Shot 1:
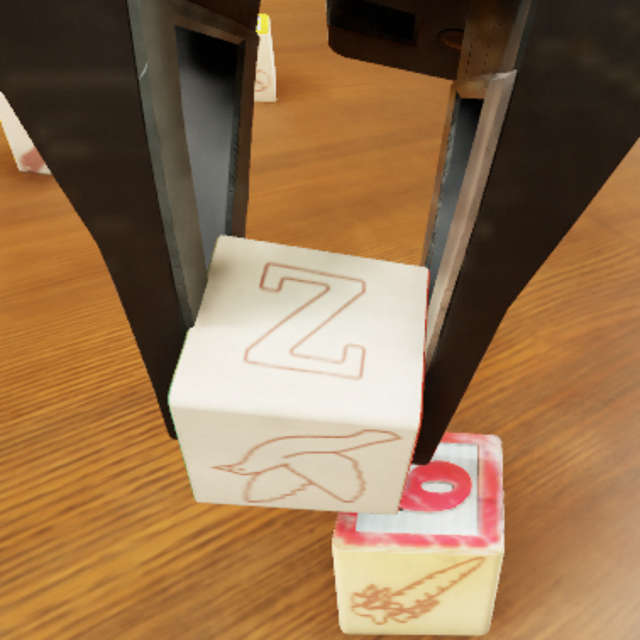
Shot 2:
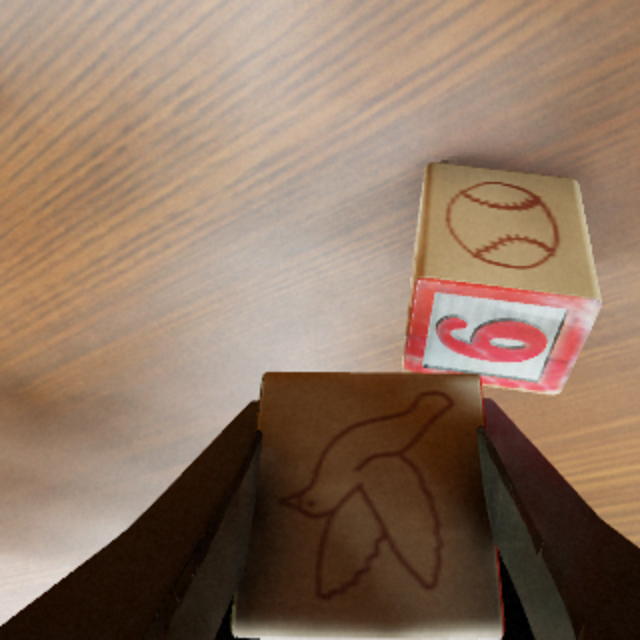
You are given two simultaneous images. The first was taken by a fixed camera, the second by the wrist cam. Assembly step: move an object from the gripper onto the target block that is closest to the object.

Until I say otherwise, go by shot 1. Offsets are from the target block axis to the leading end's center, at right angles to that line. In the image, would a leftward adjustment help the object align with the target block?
No

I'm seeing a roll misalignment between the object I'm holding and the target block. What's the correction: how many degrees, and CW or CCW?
2° CW

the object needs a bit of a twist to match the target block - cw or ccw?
cw

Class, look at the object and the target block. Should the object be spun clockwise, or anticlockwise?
clockwise

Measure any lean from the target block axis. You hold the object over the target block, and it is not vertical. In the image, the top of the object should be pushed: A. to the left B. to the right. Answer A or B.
A

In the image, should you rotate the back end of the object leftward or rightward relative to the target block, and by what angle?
Leftward, 5°

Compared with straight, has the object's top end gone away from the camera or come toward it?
Toward

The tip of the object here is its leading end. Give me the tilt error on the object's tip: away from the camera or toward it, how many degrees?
Away from the camera, 13°
